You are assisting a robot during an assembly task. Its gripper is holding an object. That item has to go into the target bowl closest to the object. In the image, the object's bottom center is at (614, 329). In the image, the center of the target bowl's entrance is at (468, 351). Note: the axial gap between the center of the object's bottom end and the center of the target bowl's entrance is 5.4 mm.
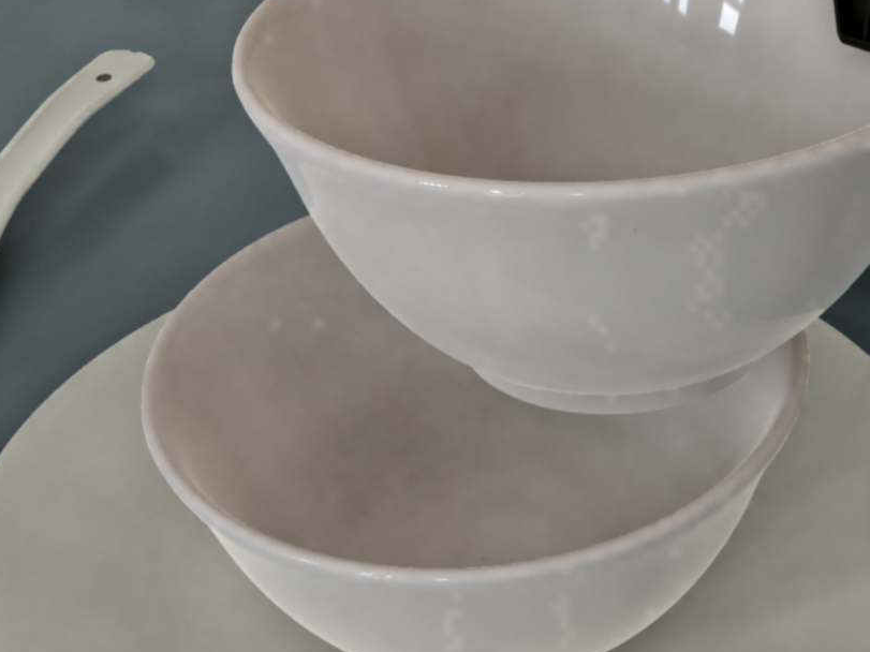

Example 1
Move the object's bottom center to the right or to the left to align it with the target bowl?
left
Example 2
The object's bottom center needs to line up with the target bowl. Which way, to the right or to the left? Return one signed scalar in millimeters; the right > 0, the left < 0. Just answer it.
-24
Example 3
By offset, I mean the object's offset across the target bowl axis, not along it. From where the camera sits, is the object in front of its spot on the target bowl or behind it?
in front
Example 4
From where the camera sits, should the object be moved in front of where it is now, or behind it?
behind
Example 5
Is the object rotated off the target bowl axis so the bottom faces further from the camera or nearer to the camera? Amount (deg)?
5° nearer
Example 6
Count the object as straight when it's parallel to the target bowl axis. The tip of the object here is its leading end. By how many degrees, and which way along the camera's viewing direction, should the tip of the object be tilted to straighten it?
5° away from the camera
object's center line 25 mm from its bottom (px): (609, 193)
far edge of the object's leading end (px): (604, 253)
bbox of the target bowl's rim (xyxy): [156, 181, 792, 565]
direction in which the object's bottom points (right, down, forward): [0.11, 0.84, 0.53]
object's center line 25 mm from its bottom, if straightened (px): (608, 200)
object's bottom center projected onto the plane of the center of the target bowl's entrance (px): (616, 355)
